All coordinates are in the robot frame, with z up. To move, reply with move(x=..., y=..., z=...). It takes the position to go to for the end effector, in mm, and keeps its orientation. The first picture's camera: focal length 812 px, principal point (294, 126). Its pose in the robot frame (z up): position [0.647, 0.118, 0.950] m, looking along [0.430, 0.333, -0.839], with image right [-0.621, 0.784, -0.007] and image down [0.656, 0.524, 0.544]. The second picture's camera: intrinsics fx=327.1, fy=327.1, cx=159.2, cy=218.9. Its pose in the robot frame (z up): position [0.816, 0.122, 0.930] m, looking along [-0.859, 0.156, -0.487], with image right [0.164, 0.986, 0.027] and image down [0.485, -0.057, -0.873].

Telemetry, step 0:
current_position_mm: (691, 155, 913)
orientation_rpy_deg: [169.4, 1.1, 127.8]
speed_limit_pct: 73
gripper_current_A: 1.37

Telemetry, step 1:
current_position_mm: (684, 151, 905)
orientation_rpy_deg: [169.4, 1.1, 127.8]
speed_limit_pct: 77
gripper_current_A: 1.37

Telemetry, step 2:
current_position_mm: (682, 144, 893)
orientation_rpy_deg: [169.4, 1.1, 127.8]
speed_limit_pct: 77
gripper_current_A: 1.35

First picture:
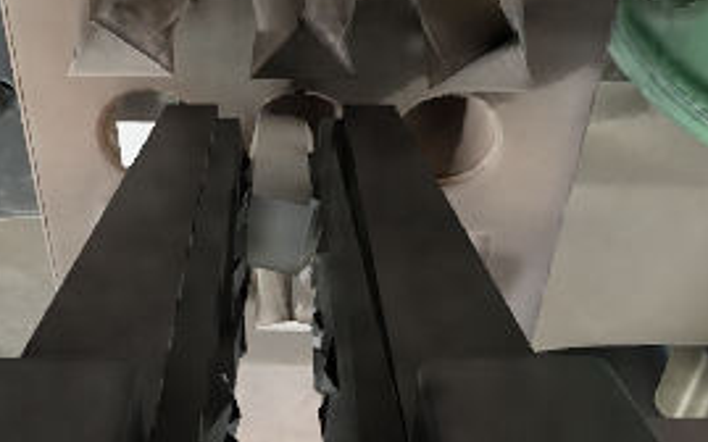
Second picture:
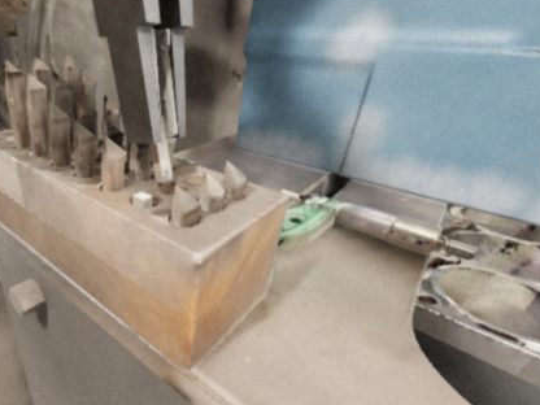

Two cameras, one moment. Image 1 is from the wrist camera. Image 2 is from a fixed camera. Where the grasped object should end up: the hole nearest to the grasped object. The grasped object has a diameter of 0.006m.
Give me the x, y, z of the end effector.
(682, 144, 893)

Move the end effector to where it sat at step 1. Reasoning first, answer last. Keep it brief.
Now at (682, 144, 893)
Move by (2, 7, 12)
x: 682 + 2 = 684
y: 144 + 7 = 151
z: 893 + 12 = 905
=> move(x=684, y=151, z=905)
